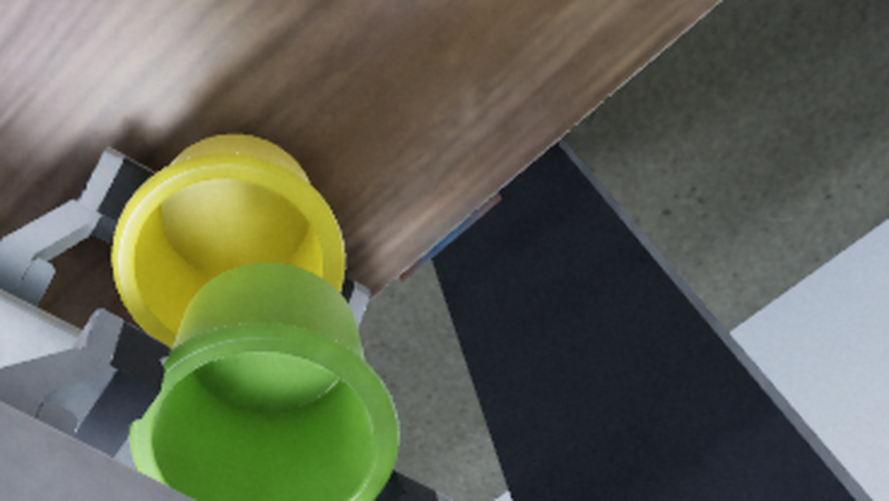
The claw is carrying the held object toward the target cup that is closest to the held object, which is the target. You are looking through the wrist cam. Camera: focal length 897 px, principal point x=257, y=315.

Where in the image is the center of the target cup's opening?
x=228, y=269

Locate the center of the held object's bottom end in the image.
x=269, y=340

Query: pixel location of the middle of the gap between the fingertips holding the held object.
x=262, y=427

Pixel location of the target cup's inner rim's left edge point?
x=132, y=262

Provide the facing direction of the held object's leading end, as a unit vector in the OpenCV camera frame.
[0.04, -0.50, 0.86]

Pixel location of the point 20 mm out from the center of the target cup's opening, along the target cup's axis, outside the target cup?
x=223, y=310

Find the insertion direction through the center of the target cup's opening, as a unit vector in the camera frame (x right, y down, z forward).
[0.02, -0.49, 0.87]

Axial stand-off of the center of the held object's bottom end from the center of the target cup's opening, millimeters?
17.9 mm

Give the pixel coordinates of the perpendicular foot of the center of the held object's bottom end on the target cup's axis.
x=223, y=305

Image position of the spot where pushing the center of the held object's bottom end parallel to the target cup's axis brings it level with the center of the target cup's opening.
x=270, y=302

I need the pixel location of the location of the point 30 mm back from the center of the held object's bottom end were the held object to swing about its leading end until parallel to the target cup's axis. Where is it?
x=267, y=420

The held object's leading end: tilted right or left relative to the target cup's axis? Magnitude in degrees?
right, 1.0 deg

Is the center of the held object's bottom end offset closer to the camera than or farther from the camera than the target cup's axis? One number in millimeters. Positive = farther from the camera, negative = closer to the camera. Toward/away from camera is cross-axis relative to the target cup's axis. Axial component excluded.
8.1
